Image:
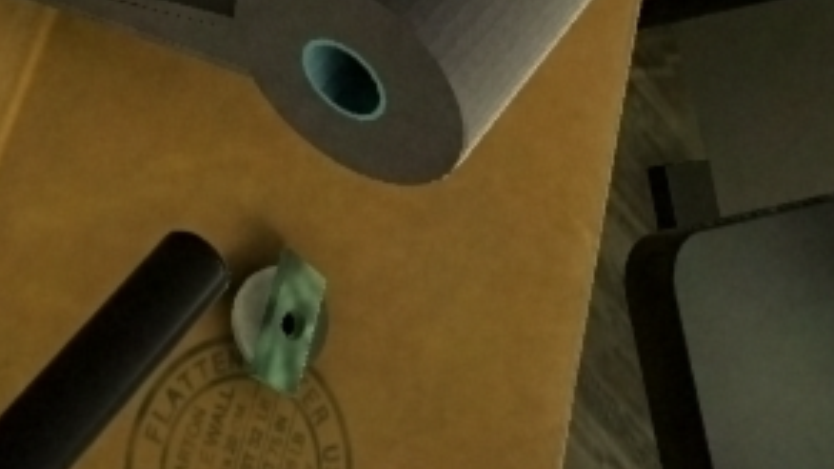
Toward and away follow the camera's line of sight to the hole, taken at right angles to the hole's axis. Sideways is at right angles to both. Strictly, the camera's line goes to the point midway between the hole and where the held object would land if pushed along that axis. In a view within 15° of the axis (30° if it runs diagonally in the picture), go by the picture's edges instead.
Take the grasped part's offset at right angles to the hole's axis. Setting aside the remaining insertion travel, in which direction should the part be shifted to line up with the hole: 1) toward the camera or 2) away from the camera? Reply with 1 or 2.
1

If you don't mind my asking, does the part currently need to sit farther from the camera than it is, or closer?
closer

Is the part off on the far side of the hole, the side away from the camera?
Yes
